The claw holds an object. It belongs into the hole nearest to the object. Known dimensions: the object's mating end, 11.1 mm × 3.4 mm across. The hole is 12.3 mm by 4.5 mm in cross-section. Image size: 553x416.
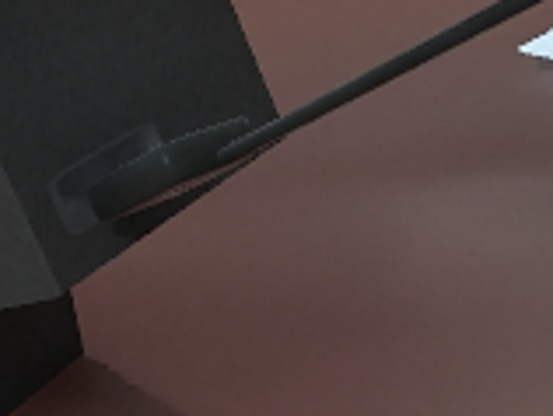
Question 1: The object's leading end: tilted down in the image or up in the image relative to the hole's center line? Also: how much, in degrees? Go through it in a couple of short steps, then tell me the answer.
Leading end at (131, 192)
20 mm back along its center line: (295, 103)
If it were straight, that would be at (324, 141)
The difference has a component of 44.3 px up in the image
At about 13.95 px/mm, that's 44.3 / 13.95 = 3.2 mm
Its tail end leans asin(3.2 / 20) = 9° that way, so its leading end points down in the image
Final answer: down, 9°

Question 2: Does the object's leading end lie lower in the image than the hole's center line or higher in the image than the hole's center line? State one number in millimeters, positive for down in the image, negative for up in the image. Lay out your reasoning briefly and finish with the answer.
Leading end at (131, 192), hole at (113, 176)
Gap along the axis ≈ 1.5 mm
Pushed straight in, it lands at (118, 195)
Its miss has a component of 19.7 px down in the image
Scale that way ≈ 12.15 px/mm
Offset = 19.7 / 12.15 = 1.6 mm
Final answer: 1.6

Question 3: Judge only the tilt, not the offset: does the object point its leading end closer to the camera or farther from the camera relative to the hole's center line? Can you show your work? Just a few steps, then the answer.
If it were straight, the object would be seen about 45° from end-on
It's seen about 41° from end-on
Its tail end leans 45 - 41 = 4° closer to the camera, so its leading end points farther from the camera
Final answer: farther

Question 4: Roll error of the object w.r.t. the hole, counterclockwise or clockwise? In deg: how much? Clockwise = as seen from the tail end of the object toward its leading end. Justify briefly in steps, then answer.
Across its leading end, its midline runs from (123, 173) to (140, 210)
Matched to the hole, that would run from (121, 174) to (142, 209)
So it's rolled about 9° clockwise
Final answer: clockwise, 9°

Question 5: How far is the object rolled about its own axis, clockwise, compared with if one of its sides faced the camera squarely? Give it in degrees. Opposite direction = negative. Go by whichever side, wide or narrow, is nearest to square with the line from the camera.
6
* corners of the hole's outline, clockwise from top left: (52, 180), (146, 125), (167, 173), (76, 232)
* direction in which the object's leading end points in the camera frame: [-0.67, 0.33, 0.66]
